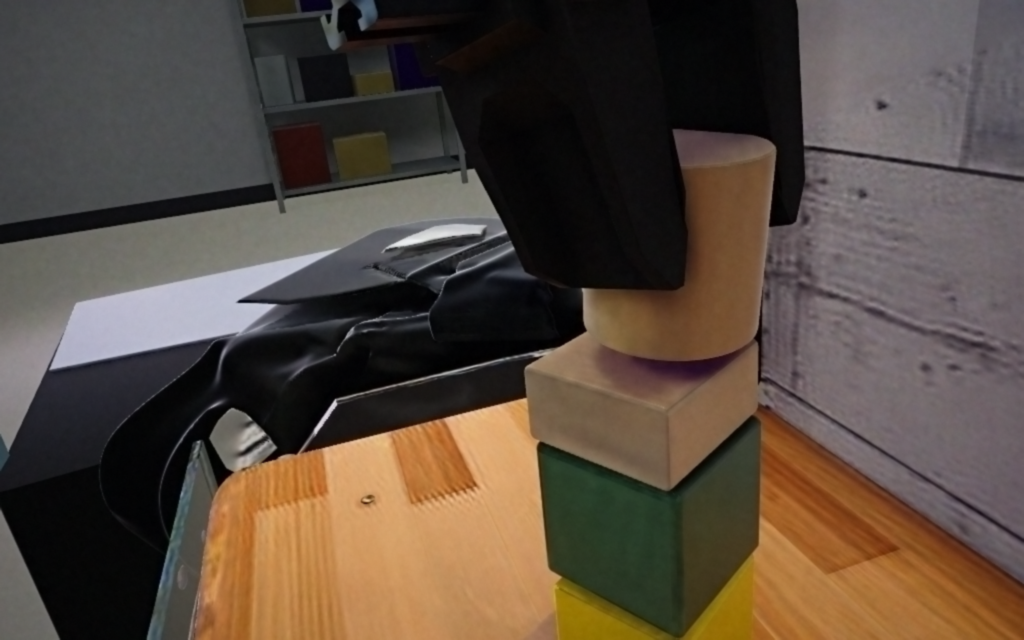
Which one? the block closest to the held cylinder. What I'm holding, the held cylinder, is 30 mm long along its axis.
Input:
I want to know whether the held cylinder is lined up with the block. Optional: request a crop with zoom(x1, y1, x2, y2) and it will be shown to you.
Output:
zoom(420, 50, 870, 500)
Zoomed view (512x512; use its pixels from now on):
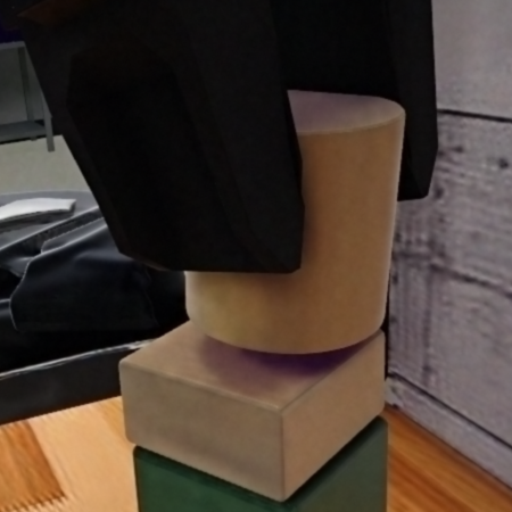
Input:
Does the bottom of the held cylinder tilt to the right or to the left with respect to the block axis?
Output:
Left
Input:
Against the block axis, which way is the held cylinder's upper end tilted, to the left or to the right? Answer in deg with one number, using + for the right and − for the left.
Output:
+4
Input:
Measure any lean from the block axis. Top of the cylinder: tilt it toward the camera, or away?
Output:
Away
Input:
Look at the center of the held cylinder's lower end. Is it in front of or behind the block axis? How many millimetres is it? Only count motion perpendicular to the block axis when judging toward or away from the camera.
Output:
Behind, 1.6 mm
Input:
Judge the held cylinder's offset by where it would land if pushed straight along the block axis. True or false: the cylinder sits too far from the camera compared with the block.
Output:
True
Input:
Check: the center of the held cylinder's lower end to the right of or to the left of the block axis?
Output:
Right
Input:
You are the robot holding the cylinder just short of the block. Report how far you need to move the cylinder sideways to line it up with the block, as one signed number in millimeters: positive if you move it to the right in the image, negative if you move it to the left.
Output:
-4.9 mm
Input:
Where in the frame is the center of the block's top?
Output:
[250, 343]
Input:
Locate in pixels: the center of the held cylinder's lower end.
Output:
[282, 310]
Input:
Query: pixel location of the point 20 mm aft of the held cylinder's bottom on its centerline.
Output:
[288, 180]
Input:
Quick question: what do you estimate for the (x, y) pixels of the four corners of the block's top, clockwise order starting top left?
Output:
[114, 358], [228, 294], [387, 327], [282, 410]
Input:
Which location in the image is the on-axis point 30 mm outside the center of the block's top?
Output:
[242, 146]
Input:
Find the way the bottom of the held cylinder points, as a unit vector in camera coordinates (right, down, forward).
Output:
[0.05, 0.91, 0.42]
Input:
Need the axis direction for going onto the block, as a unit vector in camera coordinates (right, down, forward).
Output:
[0.11, 0.92, 0.37]
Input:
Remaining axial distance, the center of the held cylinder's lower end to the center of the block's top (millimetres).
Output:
4.6 mm
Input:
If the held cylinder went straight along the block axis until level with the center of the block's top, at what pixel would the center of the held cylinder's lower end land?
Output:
[283, 337]
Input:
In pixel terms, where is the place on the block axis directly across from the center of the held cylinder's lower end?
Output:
[249, 315]
